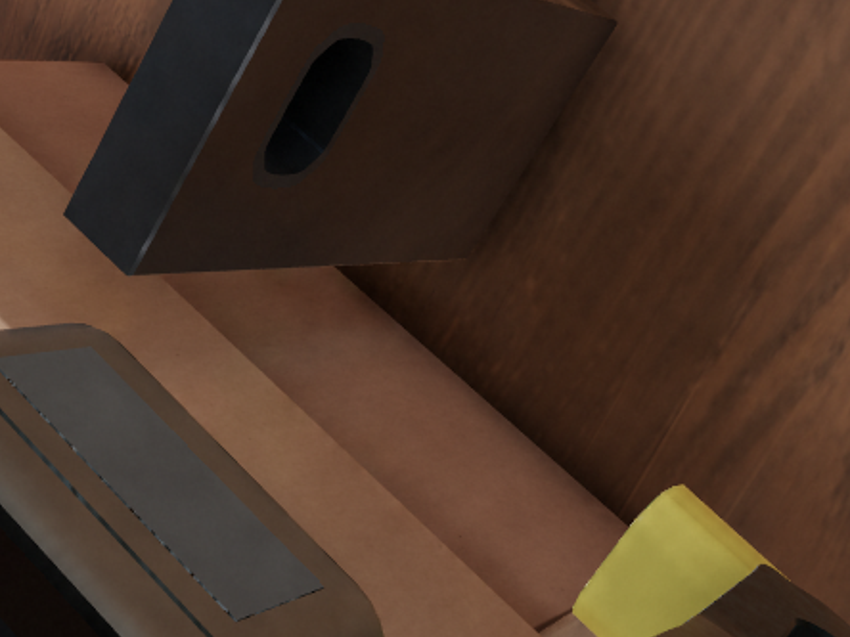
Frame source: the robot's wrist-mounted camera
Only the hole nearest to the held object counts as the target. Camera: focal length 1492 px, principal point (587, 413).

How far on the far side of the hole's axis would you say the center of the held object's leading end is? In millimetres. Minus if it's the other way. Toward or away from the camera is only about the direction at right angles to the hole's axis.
-7.6
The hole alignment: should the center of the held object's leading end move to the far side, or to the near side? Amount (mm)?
far side, 7.6 mm
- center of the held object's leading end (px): (626, 548)
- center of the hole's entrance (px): (318, 108)
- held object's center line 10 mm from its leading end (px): (678, 595)
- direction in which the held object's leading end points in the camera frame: [-0.72, -0.64, 0.28]
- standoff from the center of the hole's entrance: 87.6 mm
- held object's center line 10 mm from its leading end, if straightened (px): (678, 595)
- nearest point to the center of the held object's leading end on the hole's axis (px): (720, 457)
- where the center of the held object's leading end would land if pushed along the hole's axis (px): (221, 178)
